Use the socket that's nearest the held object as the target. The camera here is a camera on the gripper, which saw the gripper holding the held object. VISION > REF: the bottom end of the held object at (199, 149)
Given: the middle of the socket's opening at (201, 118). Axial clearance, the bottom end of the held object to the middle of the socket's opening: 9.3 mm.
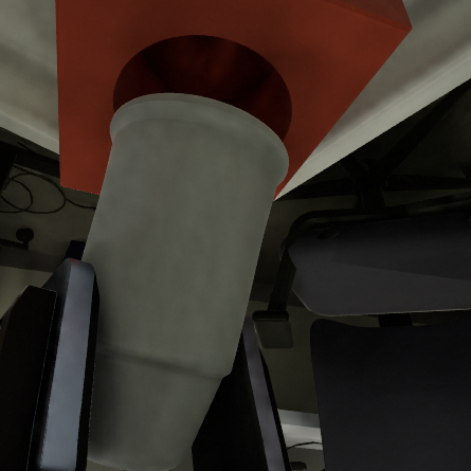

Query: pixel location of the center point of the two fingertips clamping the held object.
(150, 302)
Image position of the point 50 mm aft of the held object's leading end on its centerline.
(149, 343)
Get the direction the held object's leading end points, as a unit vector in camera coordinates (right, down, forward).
[0.22, -0.93, 0.30]
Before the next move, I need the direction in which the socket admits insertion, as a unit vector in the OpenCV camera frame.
[0.08, -0.84, 0.54]
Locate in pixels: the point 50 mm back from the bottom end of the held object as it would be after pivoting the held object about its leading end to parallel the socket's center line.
(177, 339)
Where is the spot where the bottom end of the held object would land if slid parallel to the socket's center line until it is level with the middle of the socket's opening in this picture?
(202, 124)
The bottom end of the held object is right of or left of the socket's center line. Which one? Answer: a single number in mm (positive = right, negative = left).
0.5
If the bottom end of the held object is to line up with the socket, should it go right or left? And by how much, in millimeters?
Left, 0.5 mm
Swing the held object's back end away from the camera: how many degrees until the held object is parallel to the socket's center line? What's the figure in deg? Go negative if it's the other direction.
-14.9
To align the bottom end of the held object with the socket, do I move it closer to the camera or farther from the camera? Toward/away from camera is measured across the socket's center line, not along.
Closer
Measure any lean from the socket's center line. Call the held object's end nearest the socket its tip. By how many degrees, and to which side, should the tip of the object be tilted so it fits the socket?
7.0° to the left
